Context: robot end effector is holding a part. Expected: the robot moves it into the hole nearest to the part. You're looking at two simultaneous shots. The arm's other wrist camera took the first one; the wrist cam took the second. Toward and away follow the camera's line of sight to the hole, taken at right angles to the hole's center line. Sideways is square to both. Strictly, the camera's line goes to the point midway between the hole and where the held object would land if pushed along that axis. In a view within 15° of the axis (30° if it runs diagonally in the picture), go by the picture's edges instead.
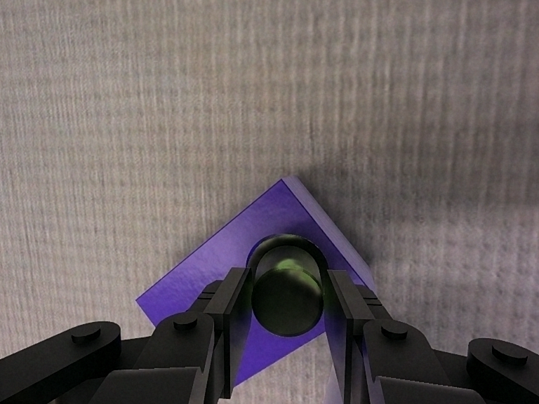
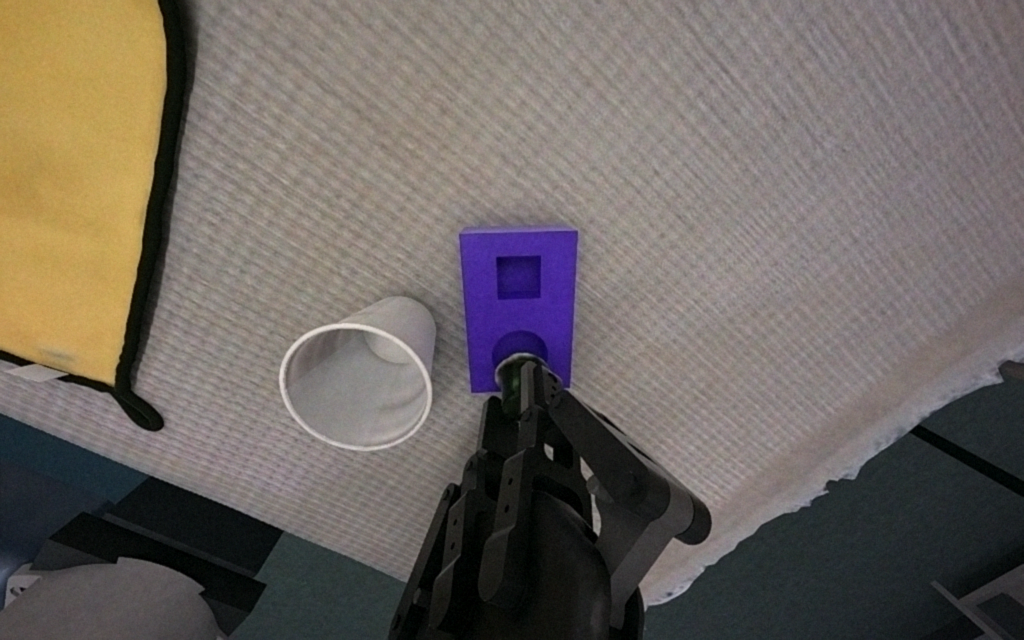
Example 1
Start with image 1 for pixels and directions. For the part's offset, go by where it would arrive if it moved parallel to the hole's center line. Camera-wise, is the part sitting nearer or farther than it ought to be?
nearer

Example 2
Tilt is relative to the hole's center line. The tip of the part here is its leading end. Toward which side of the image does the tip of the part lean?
Left

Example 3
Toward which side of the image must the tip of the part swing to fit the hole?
Right

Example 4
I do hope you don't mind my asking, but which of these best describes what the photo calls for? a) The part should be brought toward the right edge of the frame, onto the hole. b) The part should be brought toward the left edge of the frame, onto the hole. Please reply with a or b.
b

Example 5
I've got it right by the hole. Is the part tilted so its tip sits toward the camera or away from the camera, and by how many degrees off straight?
Tip away from the camera, 8°

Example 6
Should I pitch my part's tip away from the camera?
No.

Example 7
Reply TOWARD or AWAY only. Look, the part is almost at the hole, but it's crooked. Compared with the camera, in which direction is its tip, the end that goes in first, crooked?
AWAY
